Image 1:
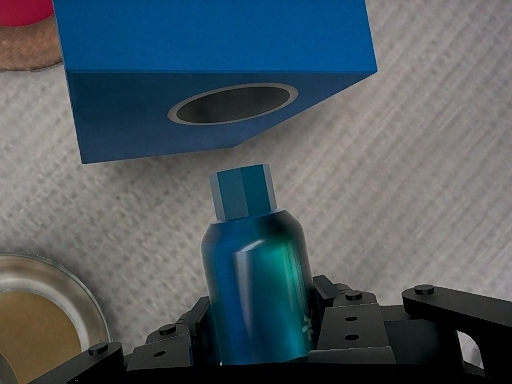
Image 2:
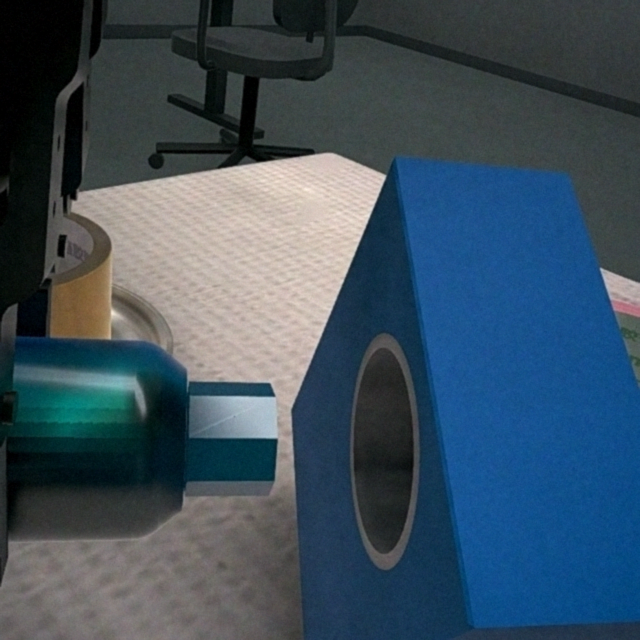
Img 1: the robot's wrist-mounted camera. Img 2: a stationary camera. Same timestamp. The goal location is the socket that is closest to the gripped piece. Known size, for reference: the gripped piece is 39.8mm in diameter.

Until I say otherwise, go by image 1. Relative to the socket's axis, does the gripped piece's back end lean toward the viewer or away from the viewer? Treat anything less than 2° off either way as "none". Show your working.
If it were straight, the gripped piece would be seen about 86° from end-on
It's seen about 86° from end-on
Its back end leans 86 - 86 = 0°
Answer: none
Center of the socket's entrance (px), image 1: (233, 107)
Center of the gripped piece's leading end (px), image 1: (239, 169)
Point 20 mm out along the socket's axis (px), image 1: (243, 159)
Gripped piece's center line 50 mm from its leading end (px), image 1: (263, 298)
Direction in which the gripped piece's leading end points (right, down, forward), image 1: [-0.18, -0.98, -0.01]
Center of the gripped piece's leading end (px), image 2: (269, 438)
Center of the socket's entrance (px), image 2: (379, 448)
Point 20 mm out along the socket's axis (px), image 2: (288, 447)
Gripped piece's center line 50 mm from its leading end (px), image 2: (17, 437)
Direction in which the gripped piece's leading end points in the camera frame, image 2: [0.98, 0.04, 0.21]
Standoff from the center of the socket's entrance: 23.7 mm
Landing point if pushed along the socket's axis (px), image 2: (377, 440)
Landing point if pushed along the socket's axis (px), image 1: (227, 108)

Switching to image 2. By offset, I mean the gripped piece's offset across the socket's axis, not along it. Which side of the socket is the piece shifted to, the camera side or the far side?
The far side, 1.7 mm.

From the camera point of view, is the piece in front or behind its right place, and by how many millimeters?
Behind, 1.7 mm
